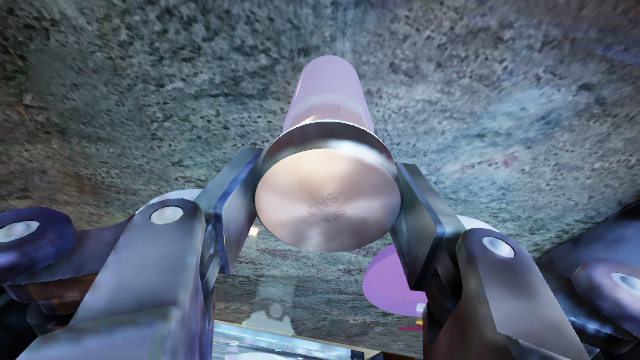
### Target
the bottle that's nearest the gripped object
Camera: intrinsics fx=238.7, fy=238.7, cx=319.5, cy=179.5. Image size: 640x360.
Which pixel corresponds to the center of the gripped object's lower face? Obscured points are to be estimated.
(327, 180)
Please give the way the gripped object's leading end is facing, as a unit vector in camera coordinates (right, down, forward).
[0.03, -0.63, 0.78]
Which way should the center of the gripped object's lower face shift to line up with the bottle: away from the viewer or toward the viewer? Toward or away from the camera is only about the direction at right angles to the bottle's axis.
Away
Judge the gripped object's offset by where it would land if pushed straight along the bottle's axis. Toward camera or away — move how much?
4.6 mm away from the camera.
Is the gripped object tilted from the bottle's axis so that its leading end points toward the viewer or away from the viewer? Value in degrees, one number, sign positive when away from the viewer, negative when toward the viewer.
0
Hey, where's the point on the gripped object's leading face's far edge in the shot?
(326, 224)
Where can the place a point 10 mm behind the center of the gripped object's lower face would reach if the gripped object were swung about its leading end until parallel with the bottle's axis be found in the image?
(327, 201)
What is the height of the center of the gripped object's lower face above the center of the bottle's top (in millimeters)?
21.4 mm
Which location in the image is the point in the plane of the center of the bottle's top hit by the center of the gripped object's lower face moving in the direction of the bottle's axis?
(327, 147)
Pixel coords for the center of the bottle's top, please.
(327, 157)
